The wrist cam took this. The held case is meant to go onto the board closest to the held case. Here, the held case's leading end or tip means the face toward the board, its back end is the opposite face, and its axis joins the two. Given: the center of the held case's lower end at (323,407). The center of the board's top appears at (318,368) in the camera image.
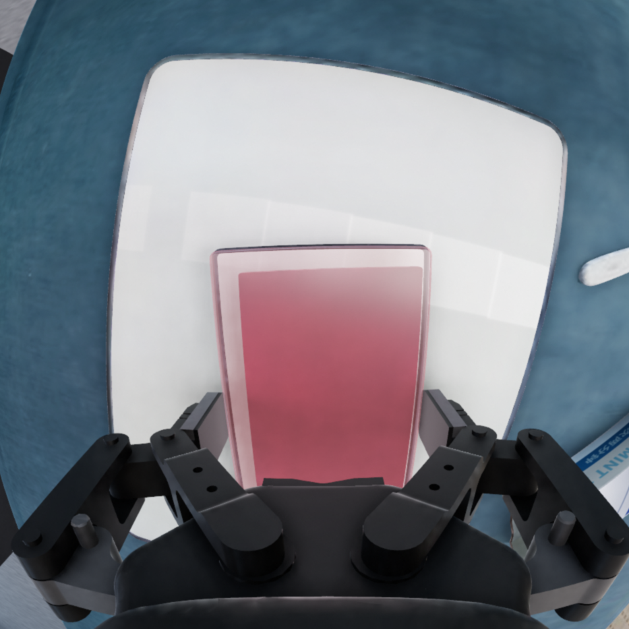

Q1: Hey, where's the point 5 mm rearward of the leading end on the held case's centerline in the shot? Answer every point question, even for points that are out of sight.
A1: (323,412)
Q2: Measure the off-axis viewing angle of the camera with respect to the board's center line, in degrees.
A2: 18 degrees
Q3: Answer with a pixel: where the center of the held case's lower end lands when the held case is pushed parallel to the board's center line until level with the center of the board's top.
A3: (323,393)
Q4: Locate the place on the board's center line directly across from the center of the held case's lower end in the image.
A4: (317,380)
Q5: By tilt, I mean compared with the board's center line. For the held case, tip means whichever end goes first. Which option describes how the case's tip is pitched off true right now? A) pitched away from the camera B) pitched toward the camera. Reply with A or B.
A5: B
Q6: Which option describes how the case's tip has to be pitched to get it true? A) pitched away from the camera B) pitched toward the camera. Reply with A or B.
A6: A
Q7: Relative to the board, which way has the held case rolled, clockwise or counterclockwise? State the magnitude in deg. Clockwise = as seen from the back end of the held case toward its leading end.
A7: Counterclockwise, 11 degrees
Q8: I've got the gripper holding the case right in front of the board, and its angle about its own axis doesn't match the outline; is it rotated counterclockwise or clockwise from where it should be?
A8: It's rotated 11° counterclockwise from where it should be.
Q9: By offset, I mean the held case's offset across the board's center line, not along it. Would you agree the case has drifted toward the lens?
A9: No
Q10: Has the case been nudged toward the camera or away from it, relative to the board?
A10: Away from it
